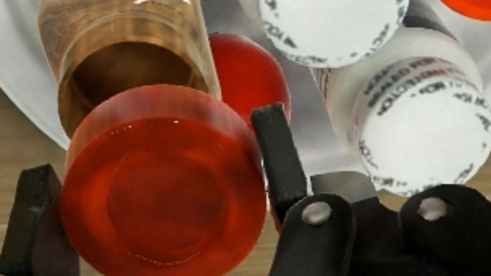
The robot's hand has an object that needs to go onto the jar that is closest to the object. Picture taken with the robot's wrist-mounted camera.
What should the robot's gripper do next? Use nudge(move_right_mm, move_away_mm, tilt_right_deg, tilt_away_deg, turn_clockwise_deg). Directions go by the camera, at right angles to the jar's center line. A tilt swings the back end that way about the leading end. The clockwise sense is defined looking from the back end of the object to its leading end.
nudge(-6.0, -5.9, 2, 2, 0)
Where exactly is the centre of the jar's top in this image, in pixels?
(134, 106)
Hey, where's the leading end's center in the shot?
(164, 173)
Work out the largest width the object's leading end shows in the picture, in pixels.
196 px
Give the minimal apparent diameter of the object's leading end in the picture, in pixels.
170 px
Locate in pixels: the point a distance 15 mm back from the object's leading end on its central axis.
(164, 210)
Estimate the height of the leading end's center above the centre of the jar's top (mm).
21.6 mm
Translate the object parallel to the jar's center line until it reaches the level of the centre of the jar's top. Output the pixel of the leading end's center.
(160, 125)
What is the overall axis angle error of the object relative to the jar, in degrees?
3°
